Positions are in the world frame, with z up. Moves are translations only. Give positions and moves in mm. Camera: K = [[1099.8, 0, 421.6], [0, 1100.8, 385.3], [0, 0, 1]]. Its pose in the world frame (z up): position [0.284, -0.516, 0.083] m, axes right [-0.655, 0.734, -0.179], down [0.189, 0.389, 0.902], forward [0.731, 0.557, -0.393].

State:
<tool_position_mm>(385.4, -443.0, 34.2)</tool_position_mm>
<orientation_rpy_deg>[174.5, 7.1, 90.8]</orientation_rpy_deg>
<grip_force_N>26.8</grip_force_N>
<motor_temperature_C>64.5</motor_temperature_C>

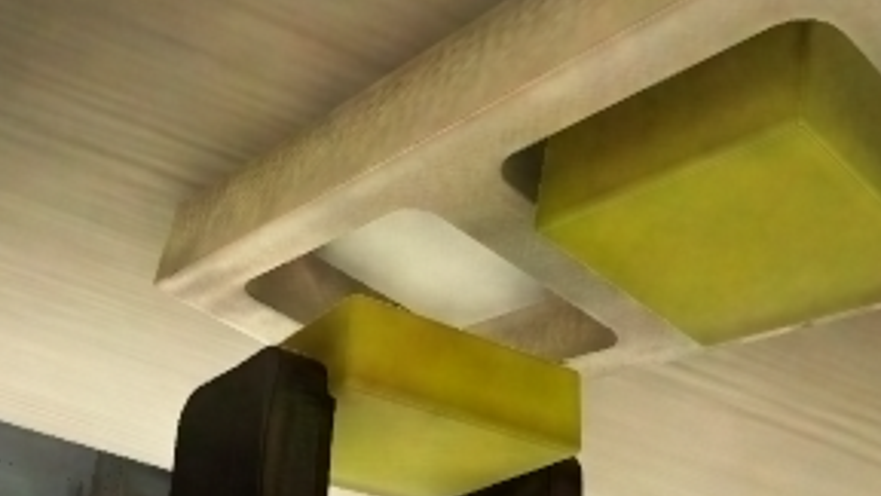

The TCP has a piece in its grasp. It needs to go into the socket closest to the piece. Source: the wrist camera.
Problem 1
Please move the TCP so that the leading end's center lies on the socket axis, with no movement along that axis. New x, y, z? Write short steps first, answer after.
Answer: Now at (385.4, -443.0, 34.2)
Move by (7.9, 8.7, 0.0)
x: 385.4 + 7.9 = 393.3
y: -443.0 + 8.7 = -434.3
z: 34.2 + 0.0 = 34.2
Answer: (393.3, -434.3, 34.2)
